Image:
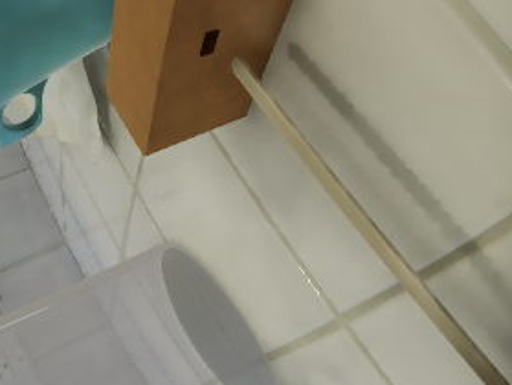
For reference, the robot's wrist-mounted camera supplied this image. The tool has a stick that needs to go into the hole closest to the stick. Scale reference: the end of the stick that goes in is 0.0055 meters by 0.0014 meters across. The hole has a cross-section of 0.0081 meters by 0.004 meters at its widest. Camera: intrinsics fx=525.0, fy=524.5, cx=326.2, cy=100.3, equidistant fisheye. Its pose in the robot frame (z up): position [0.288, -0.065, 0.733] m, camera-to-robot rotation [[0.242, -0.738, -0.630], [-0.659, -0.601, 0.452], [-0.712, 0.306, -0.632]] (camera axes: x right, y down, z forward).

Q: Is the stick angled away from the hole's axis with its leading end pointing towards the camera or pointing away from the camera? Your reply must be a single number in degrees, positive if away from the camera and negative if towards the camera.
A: 1
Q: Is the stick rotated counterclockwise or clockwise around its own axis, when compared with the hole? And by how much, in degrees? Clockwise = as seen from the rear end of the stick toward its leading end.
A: Unclear from this view: probably between 20° clockwise and 13° counterclockwise. A closer look or another angle would help.
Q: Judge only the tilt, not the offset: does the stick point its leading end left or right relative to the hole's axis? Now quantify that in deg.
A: 0°
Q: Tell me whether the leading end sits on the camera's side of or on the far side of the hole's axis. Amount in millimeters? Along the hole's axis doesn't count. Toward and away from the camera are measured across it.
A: far side, 8 mm
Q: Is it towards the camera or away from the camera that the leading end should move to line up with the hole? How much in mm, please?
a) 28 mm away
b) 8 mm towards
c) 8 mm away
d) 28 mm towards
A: b
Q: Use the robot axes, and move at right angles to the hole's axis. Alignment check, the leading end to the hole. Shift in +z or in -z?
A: +z
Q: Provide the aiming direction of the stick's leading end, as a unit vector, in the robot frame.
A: [0.15, 0.99, -0.02]
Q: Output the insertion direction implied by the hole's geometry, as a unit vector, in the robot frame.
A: [0.16, 0.99, 0.00]
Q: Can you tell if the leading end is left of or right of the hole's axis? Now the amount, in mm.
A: right, 2 mm
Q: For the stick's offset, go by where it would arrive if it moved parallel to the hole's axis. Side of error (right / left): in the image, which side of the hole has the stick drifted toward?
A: Right
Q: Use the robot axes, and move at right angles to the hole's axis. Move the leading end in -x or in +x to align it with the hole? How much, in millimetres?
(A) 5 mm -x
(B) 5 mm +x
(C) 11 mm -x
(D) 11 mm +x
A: B
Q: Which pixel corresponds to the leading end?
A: (234, 61)
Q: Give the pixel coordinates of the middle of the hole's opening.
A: (209, 43)
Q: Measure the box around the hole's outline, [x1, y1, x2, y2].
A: [199, 29, 219, 56]
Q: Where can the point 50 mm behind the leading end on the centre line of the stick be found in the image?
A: (367, 228)
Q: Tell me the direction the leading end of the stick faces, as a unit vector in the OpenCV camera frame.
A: [-0.60, -0.71, 0.36]
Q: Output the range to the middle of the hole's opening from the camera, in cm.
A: 12.0 cm
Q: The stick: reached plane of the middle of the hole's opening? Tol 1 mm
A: no
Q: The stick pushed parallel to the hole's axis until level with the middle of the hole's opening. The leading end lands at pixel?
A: (227, 52)
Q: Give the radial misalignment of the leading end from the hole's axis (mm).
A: 8 mm
